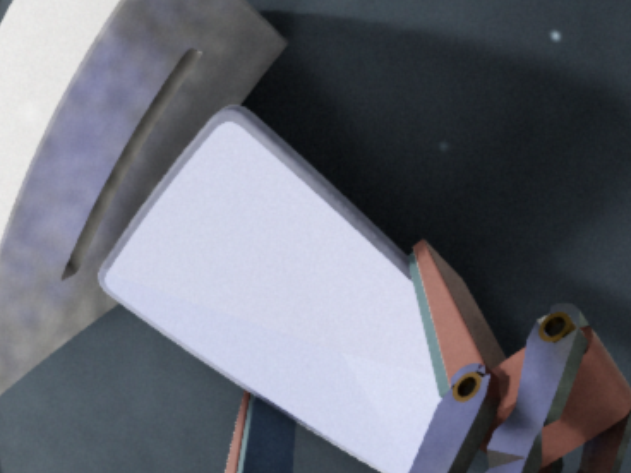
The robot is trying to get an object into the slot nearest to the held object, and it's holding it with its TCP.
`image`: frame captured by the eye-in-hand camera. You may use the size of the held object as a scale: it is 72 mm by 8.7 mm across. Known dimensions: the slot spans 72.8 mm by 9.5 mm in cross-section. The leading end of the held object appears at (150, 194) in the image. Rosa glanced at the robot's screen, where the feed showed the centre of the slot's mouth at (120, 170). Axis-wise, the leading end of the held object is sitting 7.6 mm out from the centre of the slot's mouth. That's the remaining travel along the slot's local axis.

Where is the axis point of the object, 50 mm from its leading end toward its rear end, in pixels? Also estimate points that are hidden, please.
(280, 297)
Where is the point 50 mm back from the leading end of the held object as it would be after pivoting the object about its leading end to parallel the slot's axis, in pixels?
(288, 299)
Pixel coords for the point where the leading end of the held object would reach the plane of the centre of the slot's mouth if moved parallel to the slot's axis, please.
(132, 180)
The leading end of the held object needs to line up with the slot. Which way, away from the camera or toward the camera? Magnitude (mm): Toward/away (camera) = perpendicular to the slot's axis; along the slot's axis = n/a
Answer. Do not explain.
Toward, 11.5 mm
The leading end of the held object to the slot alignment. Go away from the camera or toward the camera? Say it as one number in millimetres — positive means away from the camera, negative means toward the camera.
-11.5
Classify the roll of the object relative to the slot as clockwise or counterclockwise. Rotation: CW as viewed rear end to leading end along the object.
Counterclockwise
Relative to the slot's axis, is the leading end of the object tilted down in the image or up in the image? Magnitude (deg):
Up, 1°
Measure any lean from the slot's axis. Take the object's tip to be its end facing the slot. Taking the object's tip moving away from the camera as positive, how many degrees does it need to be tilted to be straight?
15°
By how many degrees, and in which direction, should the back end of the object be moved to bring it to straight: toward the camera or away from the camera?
15°, toward the camera
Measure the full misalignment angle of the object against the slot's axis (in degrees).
15°
